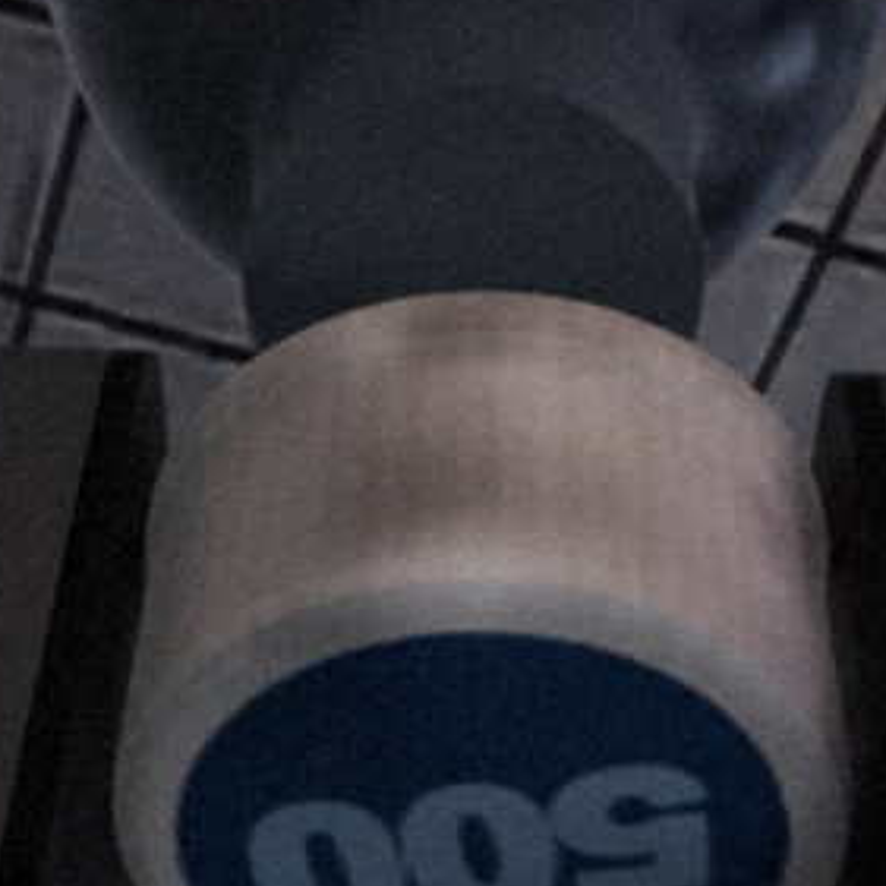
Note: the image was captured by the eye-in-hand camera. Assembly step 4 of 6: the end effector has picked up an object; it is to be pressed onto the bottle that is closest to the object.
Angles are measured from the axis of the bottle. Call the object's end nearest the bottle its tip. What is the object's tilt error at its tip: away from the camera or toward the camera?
The tip is off by 4° toward the camera.
